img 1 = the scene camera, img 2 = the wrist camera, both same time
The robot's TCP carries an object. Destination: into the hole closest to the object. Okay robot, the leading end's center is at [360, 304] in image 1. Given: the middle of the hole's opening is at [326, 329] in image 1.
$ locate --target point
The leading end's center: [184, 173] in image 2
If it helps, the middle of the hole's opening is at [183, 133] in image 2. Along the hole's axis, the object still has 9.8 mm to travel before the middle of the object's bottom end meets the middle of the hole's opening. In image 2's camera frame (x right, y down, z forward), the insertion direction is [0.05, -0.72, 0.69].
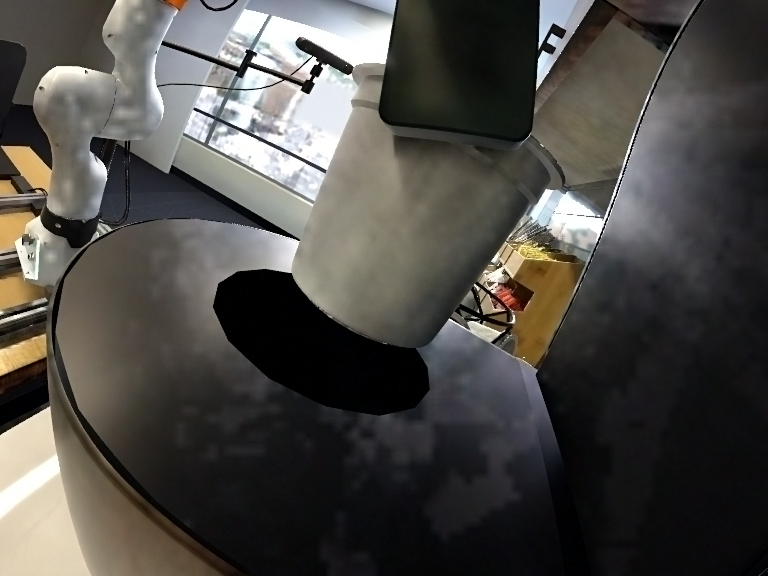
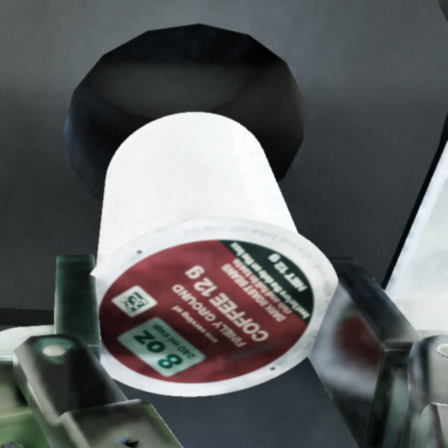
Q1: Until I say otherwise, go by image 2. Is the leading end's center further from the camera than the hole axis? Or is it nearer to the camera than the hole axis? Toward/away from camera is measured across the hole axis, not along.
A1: Further
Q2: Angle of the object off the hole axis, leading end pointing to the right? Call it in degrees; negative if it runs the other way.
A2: -1
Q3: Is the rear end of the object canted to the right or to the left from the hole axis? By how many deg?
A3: Right, 1 degree
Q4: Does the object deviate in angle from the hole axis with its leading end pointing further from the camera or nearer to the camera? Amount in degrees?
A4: 0 degrees
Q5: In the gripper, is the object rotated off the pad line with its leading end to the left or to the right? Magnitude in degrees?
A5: Right, 1 degree
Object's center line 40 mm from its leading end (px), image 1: [447, 147]
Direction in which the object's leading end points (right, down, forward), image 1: [-0.47, 0.84, 0.26]
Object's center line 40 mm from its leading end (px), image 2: [201, 299]
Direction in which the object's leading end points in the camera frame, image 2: [0.02, -0.72, 0.69]
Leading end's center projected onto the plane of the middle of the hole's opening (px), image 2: [181, 148]
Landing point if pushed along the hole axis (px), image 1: [341, 338]
